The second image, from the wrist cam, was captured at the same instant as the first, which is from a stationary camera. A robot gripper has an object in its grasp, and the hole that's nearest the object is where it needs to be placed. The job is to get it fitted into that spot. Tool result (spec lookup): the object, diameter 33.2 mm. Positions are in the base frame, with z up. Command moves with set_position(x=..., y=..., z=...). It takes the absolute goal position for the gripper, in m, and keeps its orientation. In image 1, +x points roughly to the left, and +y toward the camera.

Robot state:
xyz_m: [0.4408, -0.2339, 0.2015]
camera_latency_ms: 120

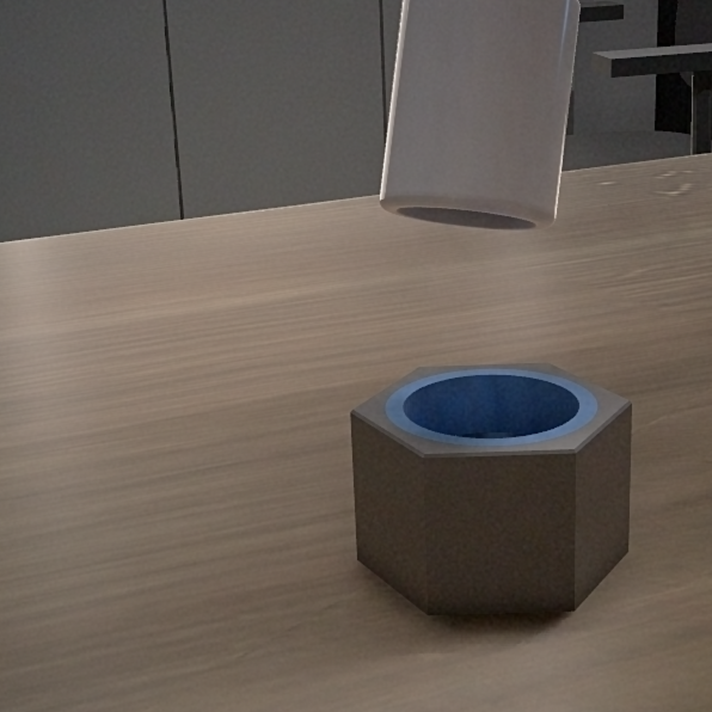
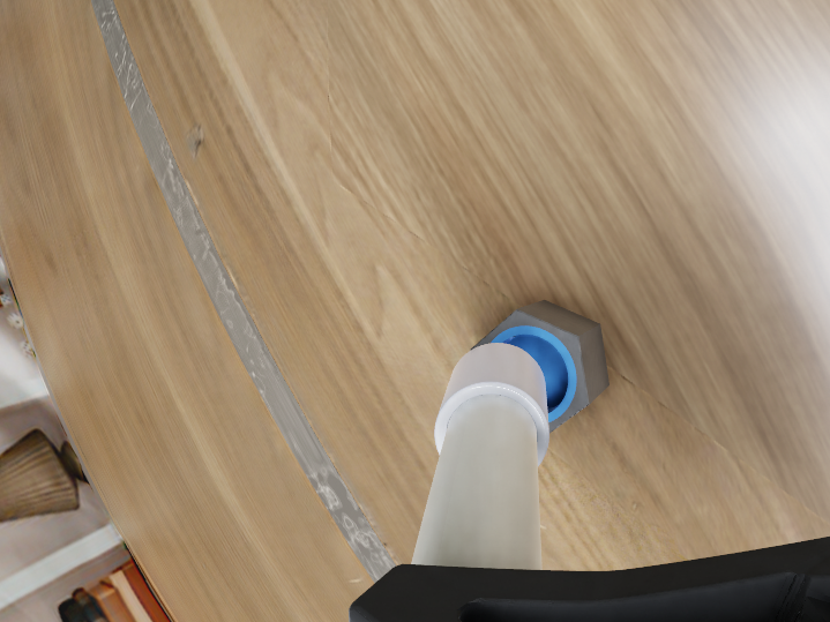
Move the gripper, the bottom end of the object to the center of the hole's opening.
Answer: set_position(x=0.4368, y=-0.2301, z=0.1653)

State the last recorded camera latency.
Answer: 120 ms

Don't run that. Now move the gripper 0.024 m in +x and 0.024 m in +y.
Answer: set_position(x=0.4648, y=-0.2099, z=0.2015)
